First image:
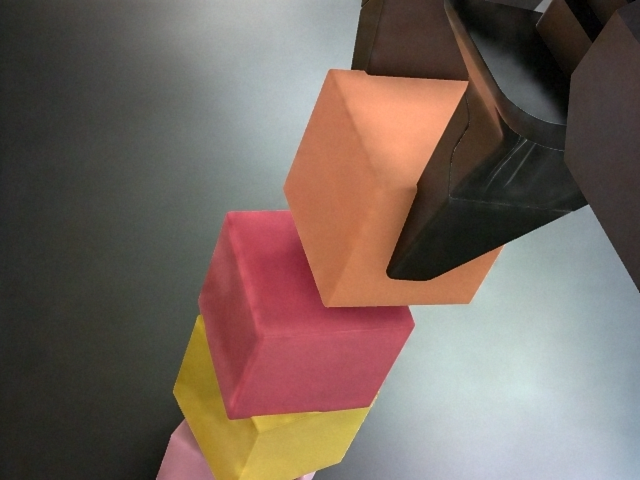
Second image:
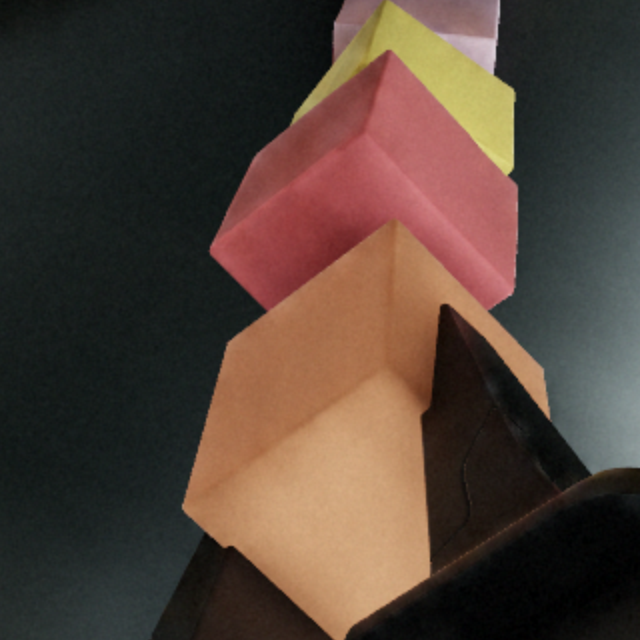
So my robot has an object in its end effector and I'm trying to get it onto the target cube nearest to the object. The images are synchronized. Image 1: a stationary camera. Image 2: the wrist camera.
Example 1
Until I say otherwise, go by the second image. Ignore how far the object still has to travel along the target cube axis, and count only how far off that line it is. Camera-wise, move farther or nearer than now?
Nearer
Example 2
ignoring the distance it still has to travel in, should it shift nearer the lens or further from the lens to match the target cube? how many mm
nearer the lens, 7 mm
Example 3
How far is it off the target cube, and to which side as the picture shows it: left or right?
7 mm to the right
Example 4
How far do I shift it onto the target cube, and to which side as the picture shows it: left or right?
7 mm to the left
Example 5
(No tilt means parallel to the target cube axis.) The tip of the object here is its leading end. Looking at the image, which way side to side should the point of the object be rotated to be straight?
Right
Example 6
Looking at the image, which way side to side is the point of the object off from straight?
Left
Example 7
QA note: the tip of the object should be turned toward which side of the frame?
Right
